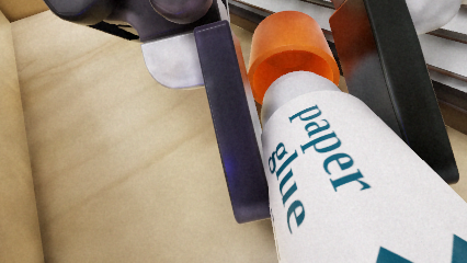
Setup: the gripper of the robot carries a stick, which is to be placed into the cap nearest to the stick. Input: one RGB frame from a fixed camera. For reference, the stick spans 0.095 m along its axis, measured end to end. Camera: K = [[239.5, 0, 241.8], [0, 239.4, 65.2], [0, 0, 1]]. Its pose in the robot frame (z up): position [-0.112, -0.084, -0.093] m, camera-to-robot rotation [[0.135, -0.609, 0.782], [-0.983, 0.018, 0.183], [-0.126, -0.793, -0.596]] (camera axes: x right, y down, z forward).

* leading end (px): [297, 103]
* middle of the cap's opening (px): [292, 82]
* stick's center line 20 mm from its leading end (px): [322, 150]
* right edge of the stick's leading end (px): [332, 96]
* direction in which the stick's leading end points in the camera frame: [-0.05, -0.37, 0.93]
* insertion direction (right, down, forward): [0.08, -0.61, 0.79]
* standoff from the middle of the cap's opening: 5.3 mm
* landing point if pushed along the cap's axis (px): [295, 90]
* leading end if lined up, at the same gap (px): [293, 95]
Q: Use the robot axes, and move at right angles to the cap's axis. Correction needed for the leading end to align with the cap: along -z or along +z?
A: +z
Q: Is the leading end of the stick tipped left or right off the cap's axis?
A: left
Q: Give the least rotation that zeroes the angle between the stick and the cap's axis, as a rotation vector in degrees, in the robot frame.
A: [1, -15, -9]
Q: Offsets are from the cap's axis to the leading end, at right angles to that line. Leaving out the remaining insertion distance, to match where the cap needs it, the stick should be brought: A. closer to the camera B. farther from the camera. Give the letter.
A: A
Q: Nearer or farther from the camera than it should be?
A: farther
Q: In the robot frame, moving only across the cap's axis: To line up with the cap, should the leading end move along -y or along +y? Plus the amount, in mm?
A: +y, 1.2 mm
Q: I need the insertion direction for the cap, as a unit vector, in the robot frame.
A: [1.00, 0.06, 0.00]
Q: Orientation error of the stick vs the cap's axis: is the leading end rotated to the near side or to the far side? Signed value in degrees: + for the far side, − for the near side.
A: +14
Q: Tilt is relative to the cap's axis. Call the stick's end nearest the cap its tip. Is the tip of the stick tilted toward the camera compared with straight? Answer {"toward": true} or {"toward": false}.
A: {"toward": false}
